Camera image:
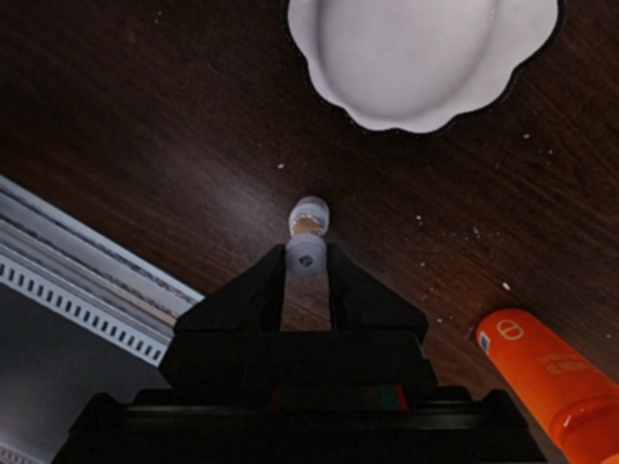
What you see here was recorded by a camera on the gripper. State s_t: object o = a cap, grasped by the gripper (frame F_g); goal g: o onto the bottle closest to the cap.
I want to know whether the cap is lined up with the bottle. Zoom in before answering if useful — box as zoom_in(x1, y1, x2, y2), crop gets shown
zoom_in(230, 180, 360, 310)
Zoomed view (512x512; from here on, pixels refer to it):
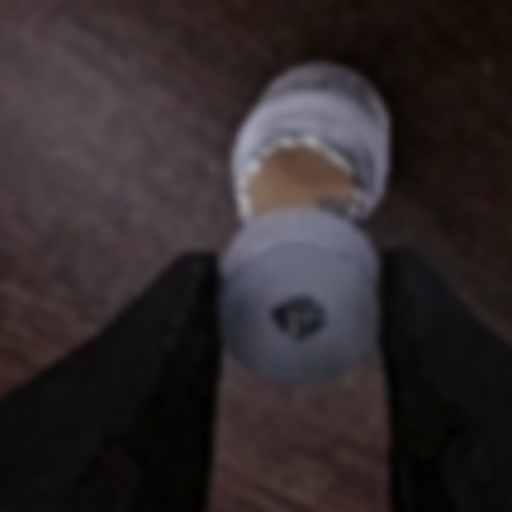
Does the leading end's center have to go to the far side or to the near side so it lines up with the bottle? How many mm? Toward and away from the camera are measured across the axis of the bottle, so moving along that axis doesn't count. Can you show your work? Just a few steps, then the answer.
Leading end at [300, 279], bottle at [299, 197]
Gap along the axis ≈ 12.0 mm
Pushed straight on, it lands at [307, 251]
Its miss has a component of 49.4 px to the far side
Scale that way ≈ 5.41 px/mm
Offset = 49.4 / 5.41 = 9.1 mm
Answer: 9.1 mm to the near side
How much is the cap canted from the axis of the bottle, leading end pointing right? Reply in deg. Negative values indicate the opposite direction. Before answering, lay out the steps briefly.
Leading end at [300, 279]
10 mm back along its center line: [299, 311]
If it were straight, that would be at [293, 306]
The difference has a component of 7.6 px right
At about 6.61 px/mm, that's 7.6 / 6.61 = 1.1 mm
Its back end leans asin(1.1 / 10) = 6° that way, so its leading end points left
Answer: -6
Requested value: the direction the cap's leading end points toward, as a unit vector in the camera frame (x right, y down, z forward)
[0.00, -0.40, 0.92]
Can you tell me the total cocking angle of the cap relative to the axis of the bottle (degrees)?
7
